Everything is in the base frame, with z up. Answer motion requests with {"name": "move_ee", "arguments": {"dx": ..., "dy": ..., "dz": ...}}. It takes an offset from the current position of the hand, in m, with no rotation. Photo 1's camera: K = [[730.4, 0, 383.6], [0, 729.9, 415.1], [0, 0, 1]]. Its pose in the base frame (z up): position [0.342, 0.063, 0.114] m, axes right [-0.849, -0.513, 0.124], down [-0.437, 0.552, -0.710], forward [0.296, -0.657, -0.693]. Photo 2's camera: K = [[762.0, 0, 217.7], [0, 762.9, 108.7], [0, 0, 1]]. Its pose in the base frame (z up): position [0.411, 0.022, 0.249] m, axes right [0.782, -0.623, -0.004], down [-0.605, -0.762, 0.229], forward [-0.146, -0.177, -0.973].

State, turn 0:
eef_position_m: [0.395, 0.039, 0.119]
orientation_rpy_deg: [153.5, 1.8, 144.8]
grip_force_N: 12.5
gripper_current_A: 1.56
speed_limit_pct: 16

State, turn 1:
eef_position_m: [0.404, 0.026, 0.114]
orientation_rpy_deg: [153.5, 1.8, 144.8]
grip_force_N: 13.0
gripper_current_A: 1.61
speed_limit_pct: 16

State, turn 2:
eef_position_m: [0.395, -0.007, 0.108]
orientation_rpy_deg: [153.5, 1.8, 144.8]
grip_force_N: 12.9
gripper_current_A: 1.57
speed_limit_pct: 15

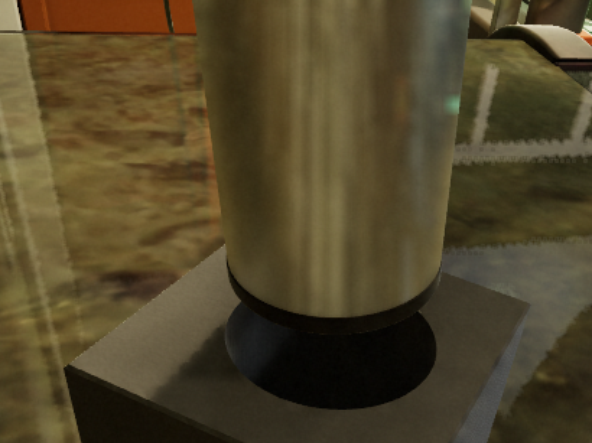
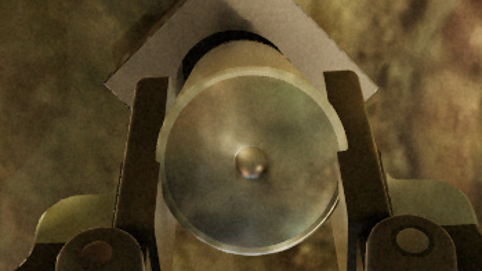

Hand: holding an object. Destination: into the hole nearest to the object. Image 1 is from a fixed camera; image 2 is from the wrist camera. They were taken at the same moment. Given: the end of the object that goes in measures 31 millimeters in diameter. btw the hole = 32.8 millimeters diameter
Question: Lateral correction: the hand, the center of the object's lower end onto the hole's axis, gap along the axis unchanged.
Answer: {"name": "move_ee", "arguments": {"dx": -0.002, "dy": 0.001, "dz": 0.000}}
